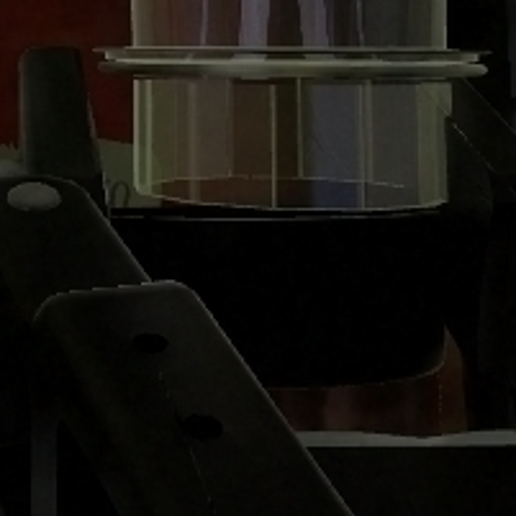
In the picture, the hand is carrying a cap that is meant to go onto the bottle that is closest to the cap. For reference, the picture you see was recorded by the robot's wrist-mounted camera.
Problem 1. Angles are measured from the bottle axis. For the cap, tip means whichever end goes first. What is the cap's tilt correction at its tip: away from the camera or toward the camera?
The tip needs 4° toward the camera.
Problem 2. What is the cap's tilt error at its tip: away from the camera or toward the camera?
The tip is off by 4° away from the camera.
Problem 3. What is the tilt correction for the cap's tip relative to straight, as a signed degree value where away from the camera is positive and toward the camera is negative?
-4°
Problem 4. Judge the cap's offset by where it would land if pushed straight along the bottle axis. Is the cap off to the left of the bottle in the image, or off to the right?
It's off to the left.
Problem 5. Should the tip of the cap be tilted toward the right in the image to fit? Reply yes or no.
yes
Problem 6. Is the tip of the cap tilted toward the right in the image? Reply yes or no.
no
